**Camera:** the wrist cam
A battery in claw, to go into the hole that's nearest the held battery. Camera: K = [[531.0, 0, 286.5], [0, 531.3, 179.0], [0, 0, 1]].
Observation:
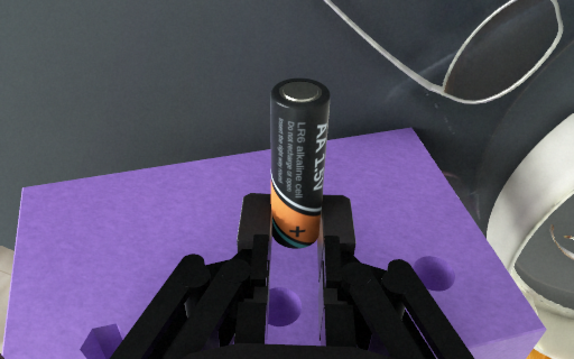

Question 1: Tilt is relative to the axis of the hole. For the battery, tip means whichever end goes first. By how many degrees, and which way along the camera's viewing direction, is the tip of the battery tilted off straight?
5° toward the camera
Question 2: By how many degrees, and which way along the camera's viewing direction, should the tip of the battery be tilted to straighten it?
5° away from the camera
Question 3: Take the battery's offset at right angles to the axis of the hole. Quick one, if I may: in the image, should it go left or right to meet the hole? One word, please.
left
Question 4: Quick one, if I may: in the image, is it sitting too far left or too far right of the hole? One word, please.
right
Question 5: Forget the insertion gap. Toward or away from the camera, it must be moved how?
Toward the camera
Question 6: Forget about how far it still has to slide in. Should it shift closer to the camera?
Yes
